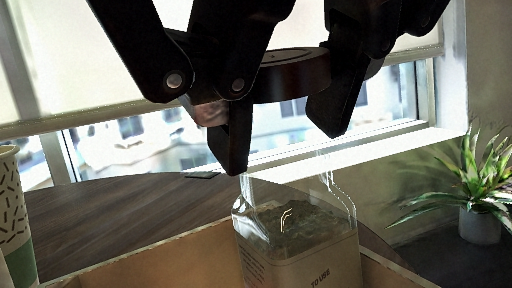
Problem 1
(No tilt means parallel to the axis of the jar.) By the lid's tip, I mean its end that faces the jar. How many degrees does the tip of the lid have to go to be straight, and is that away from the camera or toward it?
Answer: 8°, toward the camera
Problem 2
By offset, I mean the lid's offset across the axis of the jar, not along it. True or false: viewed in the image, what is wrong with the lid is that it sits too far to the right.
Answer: True
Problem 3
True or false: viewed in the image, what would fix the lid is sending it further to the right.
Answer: False
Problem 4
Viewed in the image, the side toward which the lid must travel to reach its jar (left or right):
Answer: Left
